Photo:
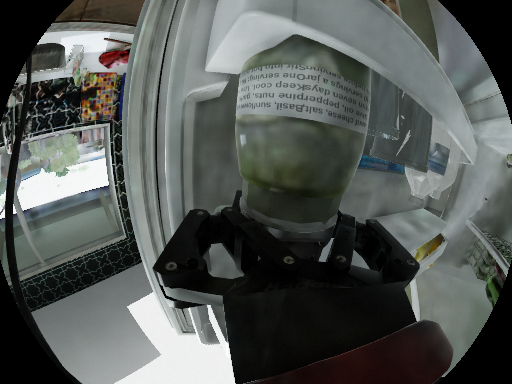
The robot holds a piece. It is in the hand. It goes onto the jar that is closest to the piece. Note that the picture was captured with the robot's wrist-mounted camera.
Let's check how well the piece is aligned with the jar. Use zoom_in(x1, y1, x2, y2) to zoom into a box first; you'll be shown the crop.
zoom_in(180, 140, 370, 330)
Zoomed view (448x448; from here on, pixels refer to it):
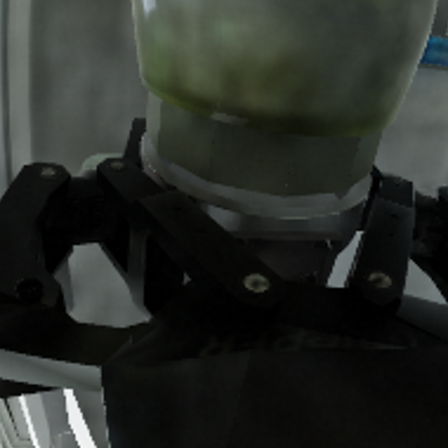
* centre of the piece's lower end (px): (258, 150)
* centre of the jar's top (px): (260, 139)
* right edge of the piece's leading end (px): (371, 171)
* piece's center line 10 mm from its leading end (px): (253, 178)
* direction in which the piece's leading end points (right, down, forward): [0.10, -0.92, -0.37]
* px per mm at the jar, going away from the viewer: 1.2
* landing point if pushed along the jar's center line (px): (262, 132)
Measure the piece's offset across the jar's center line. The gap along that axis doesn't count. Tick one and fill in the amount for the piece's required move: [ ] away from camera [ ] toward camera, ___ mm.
Toward camera, 6.3 mm
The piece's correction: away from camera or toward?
Toward the camera.
